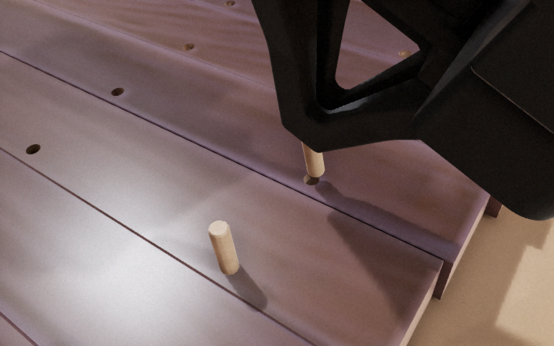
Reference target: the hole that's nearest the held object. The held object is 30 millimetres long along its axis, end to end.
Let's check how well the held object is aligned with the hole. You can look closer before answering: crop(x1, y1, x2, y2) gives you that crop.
crop(270, 120, 370, 220)
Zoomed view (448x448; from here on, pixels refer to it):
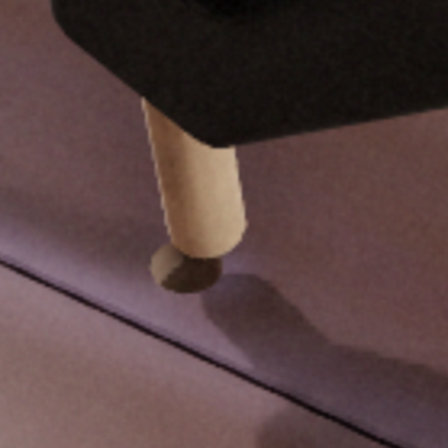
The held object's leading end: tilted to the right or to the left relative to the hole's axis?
right
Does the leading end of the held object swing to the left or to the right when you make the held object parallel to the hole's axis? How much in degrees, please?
6° left
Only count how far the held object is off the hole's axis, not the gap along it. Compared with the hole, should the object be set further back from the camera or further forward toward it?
Further back
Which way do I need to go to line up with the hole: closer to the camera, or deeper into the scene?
Deeper into the scene.
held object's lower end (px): [208, 234]
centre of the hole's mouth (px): [186, 265]
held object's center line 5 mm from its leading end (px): [199, 186]
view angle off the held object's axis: 45°
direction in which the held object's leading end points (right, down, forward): [0.18, 0.69, 0.70]
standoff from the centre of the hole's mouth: 4.2 mm
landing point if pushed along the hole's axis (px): [209, 272]
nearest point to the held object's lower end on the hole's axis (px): [185, 228]
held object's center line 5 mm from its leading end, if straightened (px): [206, 187]
